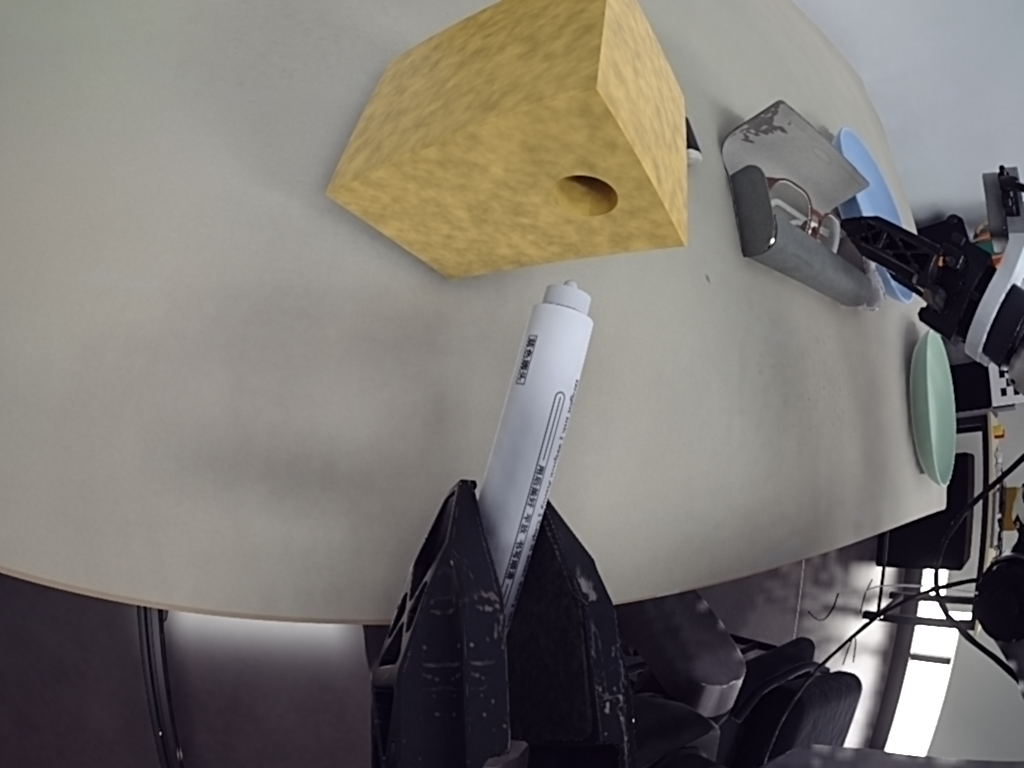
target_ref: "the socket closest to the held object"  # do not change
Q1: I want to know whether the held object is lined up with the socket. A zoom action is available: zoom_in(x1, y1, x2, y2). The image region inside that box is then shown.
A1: zoom_in(360, 150, 860, 650)
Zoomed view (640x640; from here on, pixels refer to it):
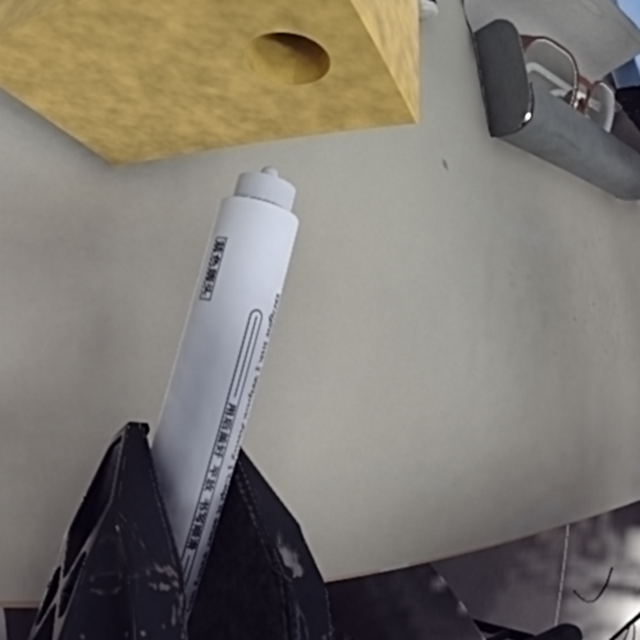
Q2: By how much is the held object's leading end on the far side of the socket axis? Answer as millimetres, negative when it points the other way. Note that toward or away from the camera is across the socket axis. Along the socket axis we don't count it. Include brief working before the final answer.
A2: Leading end at (271, 166), socket at (287, 59)
Gap along the axis ≈ 20.3 mm
Pushed straight in, it lands at (284, 69)
Its miss has a component of 10.3 px farther from the camera
Scale that way ≈ 3.29 px/mm
Offset = 10.3 / 3.29 = 3.1 mm
=> 3.1
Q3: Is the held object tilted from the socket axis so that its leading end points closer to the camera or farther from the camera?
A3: closer
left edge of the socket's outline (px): (244, 53)
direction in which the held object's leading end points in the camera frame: [0.27, -0.96, 0.11]
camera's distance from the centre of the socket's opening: 11.0 cm
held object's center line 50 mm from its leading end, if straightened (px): (220, 474)
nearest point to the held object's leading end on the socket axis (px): (273, 158)
